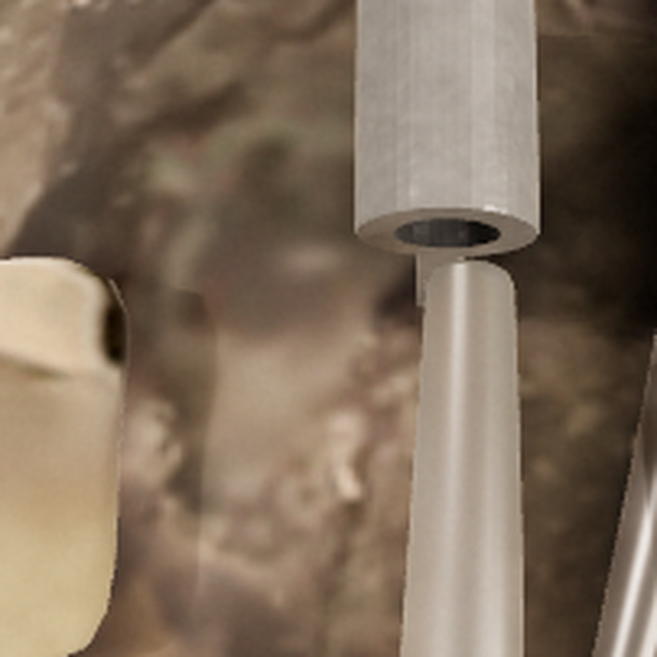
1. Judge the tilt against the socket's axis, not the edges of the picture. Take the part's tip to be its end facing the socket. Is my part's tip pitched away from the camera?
Yes.

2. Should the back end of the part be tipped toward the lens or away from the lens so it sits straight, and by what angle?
Away from the lens, 22°

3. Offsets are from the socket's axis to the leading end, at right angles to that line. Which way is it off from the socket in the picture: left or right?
Right

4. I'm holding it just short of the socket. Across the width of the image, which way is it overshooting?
To the right.

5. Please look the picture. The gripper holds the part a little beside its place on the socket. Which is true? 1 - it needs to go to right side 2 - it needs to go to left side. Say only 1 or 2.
2
